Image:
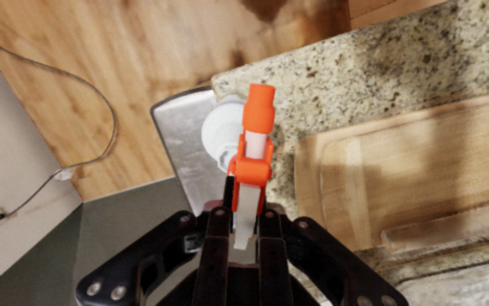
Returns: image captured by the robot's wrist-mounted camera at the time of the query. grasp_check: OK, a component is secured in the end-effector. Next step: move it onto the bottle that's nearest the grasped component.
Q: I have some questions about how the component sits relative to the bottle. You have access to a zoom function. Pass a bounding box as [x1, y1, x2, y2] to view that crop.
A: [180, 110, 320, 250]
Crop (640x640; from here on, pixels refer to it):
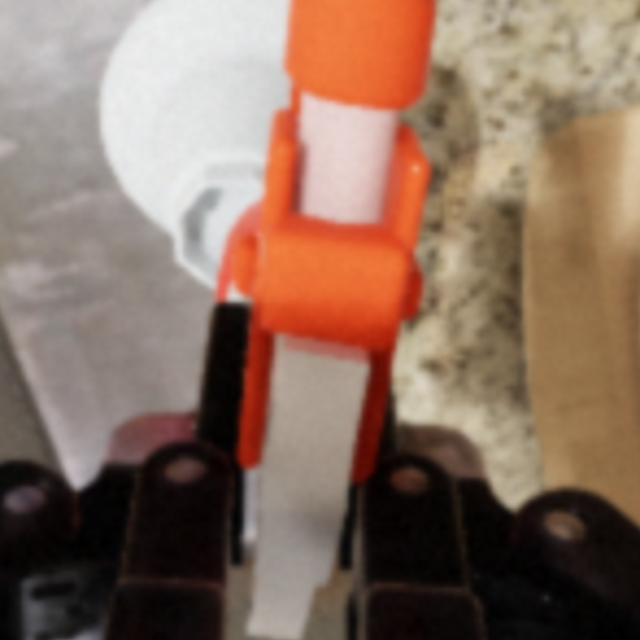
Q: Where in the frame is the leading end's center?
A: (305, 265)
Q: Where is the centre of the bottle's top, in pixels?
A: (233, 235)
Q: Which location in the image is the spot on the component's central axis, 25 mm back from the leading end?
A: (303, 325)
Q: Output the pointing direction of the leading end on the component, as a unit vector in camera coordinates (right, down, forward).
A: [0.02, -0.36, 0.93]
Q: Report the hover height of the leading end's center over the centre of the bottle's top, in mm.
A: 21.7 mm
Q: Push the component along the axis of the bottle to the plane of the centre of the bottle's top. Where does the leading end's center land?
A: (302, 223)
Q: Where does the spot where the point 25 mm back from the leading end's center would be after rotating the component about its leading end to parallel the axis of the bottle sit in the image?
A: (308, 325)
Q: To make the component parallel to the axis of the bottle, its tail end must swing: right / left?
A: Right
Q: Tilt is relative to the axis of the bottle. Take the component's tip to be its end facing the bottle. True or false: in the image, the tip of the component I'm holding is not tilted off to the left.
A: True
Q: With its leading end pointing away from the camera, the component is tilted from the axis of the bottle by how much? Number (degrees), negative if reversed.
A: 0
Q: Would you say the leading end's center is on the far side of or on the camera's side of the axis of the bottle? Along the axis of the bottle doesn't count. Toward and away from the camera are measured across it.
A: Camera's side
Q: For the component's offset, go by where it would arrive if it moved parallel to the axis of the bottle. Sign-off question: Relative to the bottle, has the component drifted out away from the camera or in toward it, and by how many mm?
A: In toward the camera, 2.9 mm
